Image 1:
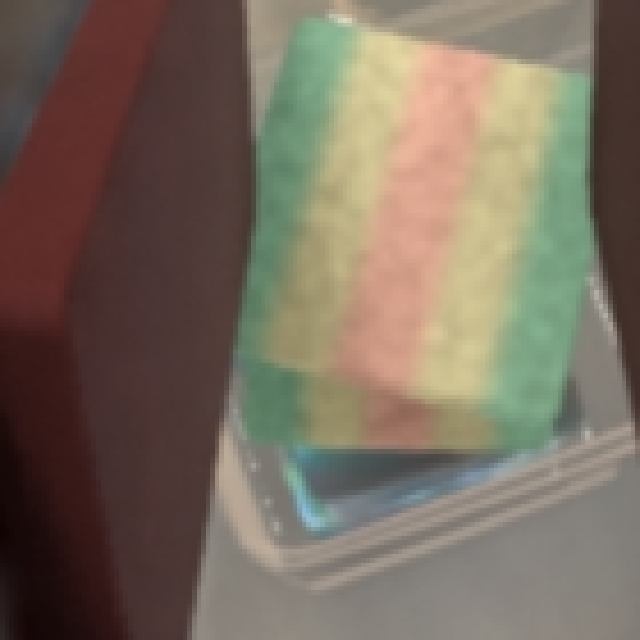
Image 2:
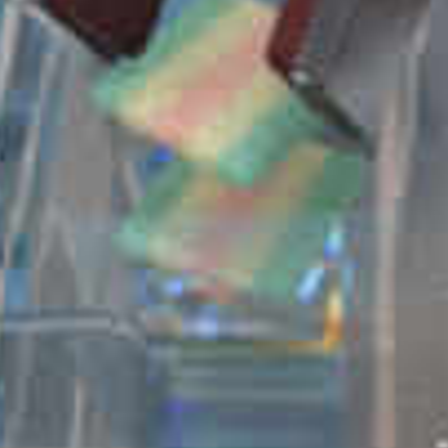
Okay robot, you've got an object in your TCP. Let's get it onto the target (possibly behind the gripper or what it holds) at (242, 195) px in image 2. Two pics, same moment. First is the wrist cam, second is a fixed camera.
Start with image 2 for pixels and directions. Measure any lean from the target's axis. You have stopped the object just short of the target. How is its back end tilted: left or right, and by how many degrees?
Right, 3°

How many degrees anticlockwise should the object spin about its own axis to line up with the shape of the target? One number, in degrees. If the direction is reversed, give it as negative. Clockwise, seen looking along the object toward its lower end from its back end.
13

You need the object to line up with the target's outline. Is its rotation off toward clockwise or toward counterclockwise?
It's off toward clockwise.

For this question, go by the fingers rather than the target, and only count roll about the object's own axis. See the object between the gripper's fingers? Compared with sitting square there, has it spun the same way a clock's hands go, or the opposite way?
It has spun the same way as a clock's hands, by 15°.

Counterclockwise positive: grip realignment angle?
+15°
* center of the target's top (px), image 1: x=401, y=292
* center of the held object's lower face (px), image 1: x=418, y=222
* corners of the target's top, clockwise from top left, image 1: x=257, y=142, x=548, y=153, x=556, y=447, x=239, y=439
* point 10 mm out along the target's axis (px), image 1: x=411, y=244
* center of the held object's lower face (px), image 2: x=233, y=92
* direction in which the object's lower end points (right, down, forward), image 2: [0.08, 0.69, 0.72]
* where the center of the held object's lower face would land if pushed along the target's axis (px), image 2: x=242, y=193
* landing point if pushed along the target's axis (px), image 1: x=402, y=295
